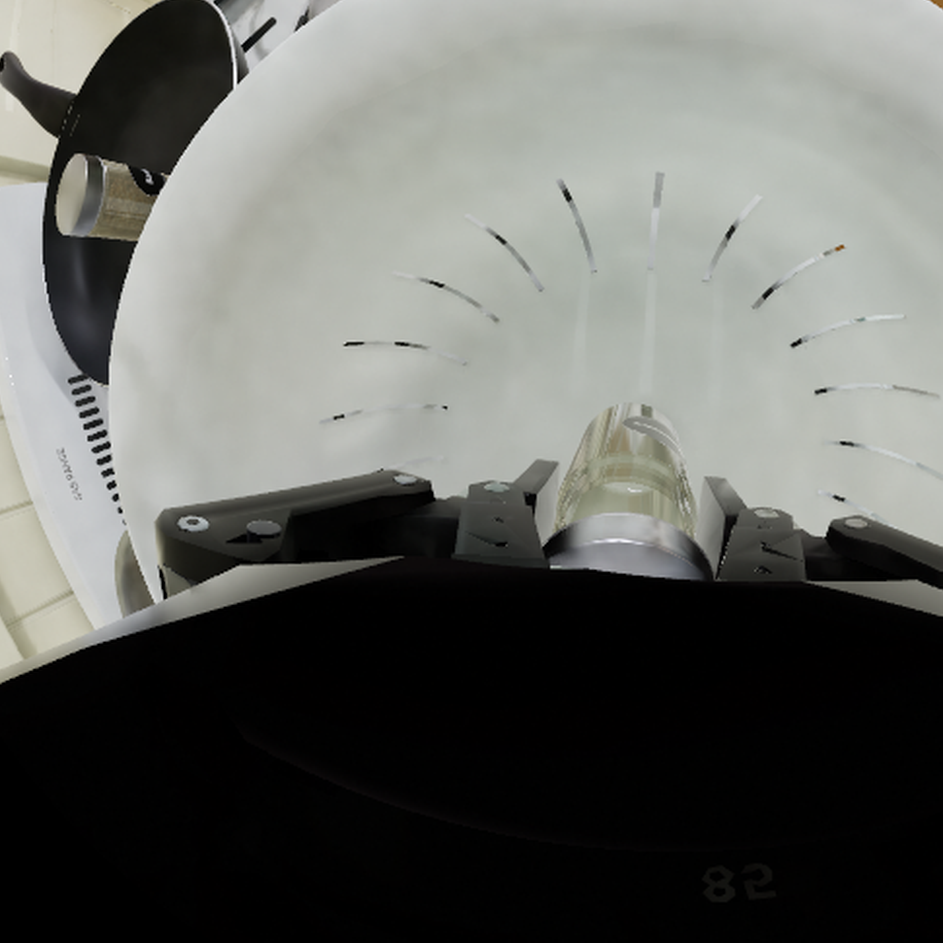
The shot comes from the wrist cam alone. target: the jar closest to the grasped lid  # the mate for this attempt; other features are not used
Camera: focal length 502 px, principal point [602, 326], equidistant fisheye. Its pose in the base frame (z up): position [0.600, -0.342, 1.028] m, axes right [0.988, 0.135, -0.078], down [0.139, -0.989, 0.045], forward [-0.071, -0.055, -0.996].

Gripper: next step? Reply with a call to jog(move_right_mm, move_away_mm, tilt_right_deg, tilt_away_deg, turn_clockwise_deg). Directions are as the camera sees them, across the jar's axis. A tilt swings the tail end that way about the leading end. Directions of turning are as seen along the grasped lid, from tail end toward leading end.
jog(-0.5, -4.4, -1, -1, 0)
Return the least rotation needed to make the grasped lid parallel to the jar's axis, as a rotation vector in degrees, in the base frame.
[0, -1, 0]
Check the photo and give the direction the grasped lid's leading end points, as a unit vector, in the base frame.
[-0.02, 0.01, -1.00]
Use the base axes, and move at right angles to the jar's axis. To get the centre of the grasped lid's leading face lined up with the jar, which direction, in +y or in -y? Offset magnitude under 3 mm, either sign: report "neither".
+y
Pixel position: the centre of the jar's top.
[623, 541]
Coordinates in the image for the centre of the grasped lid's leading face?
[620, 593]
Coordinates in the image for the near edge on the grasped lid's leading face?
[628, 510]
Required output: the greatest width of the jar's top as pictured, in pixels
143 px
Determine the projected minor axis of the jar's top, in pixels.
123 px
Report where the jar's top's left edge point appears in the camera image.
[551, 535]
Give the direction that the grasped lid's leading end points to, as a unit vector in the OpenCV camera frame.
[0.06, -0.06, 1.00]
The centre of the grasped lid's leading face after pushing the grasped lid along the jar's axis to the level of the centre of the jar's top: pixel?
[624, 556]
